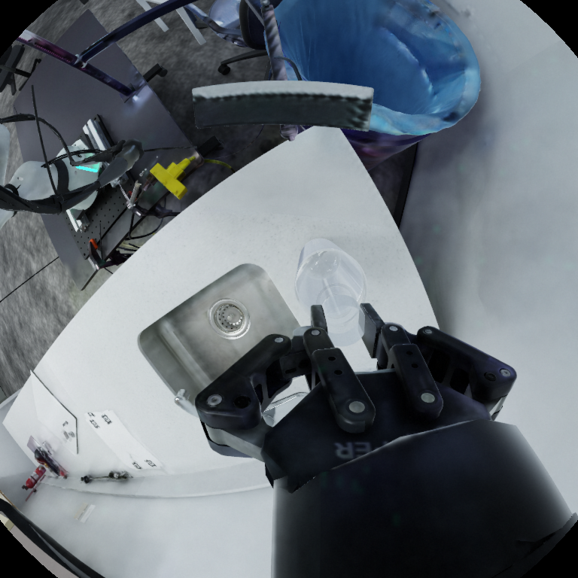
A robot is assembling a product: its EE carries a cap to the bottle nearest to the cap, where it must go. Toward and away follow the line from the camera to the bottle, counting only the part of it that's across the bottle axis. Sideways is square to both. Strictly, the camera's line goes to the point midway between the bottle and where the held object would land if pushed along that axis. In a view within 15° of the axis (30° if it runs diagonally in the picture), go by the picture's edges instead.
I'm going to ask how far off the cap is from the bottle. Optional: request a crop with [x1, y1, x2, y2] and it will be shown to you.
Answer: [280, 260, 380, 360]
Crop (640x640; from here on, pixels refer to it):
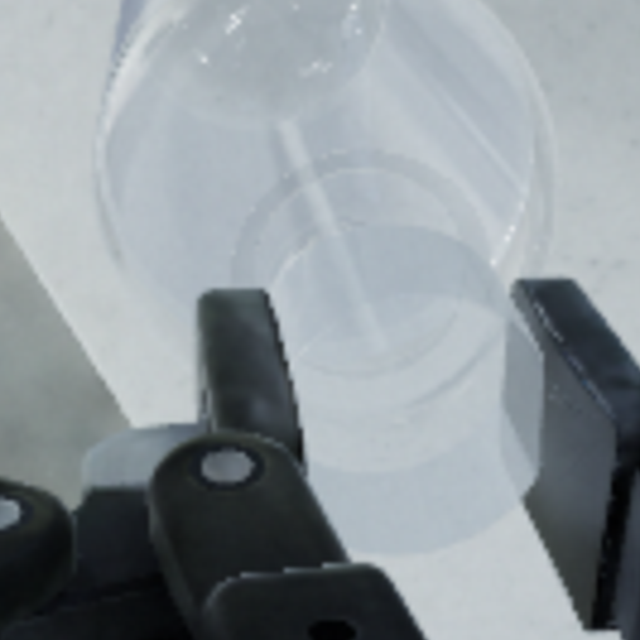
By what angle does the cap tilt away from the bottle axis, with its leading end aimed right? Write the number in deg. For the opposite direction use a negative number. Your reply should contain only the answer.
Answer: 0
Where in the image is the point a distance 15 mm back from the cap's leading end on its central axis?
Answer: (407, 419)
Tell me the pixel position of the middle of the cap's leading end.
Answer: (383, 352)
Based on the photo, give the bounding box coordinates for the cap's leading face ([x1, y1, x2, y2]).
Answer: [245, 223, 516, 472]
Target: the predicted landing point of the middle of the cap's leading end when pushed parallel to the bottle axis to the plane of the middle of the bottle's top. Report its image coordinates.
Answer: (354, 271)
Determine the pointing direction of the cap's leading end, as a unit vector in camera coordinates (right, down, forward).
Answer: [0.02, -0.35, 0.94]
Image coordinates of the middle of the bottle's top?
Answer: (363, 282)
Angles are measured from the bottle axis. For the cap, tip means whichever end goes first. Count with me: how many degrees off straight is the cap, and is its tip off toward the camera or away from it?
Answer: 6 degrees, toward the camera.
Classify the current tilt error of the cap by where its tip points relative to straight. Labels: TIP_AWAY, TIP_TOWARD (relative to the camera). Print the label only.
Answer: TIP_TOWARD
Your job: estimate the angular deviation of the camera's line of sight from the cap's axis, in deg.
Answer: 28°
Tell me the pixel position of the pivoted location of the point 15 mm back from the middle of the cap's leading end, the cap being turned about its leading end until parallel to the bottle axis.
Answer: (401, 405)
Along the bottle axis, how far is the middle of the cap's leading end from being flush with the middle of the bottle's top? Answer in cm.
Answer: 2.86 cm
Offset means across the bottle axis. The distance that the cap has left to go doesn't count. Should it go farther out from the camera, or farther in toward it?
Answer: Farther out from the camera, 1.8 mm.
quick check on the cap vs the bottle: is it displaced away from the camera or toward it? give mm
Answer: toward the camera, 1.8 mm
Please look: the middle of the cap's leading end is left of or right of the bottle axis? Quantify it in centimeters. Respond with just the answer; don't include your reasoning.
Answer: Left, 0.05 cm
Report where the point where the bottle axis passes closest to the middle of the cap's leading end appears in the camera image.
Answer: (392, 365)
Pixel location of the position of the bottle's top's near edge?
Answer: (319, 160)
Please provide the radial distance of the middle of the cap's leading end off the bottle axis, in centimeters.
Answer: 0.18 cm
